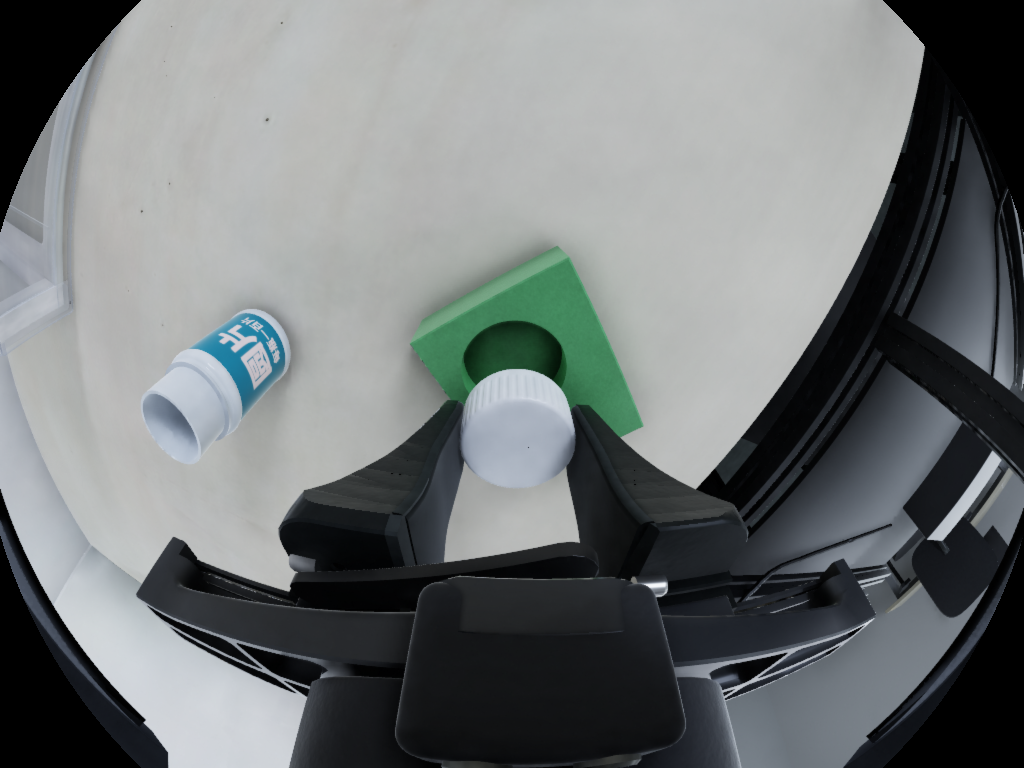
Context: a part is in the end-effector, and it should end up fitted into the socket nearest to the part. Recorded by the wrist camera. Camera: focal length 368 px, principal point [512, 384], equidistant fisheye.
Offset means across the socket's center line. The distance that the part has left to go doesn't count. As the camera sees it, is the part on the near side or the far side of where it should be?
the far side
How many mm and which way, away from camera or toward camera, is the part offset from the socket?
10.4 mm away from the camera.
